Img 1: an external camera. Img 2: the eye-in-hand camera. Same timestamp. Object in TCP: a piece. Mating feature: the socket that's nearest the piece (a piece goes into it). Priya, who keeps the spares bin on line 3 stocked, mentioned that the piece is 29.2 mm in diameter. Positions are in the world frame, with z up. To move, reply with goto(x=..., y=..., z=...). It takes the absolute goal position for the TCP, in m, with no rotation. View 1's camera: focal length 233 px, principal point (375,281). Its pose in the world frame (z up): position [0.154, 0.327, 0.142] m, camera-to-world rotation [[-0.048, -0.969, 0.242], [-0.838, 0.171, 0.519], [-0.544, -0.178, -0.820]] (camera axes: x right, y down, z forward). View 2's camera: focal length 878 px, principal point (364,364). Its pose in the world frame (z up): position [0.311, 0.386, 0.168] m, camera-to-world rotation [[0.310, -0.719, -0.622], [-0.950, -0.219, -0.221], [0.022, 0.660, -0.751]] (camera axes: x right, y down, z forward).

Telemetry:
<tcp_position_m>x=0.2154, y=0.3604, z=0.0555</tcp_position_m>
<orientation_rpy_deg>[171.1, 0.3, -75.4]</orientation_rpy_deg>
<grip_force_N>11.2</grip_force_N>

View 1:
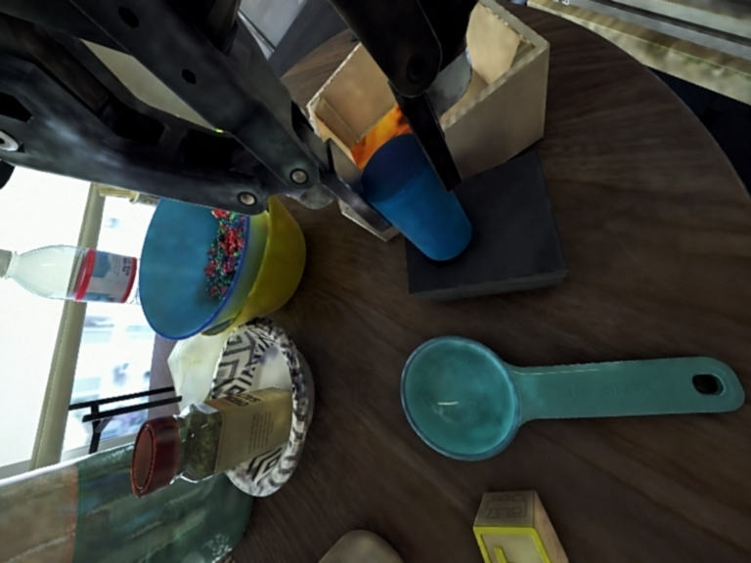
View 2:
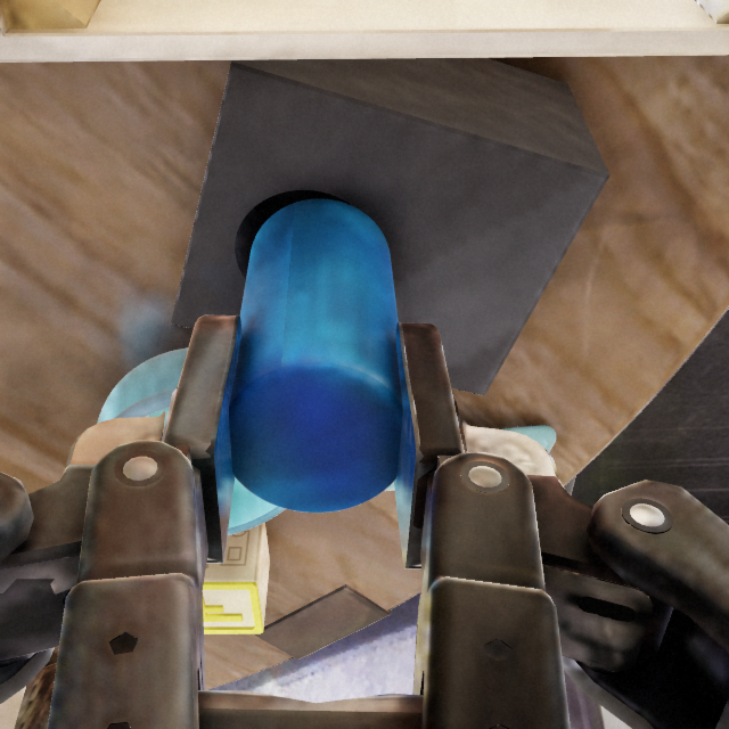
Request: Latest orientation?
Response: [171.1, 0.3, -75.4]
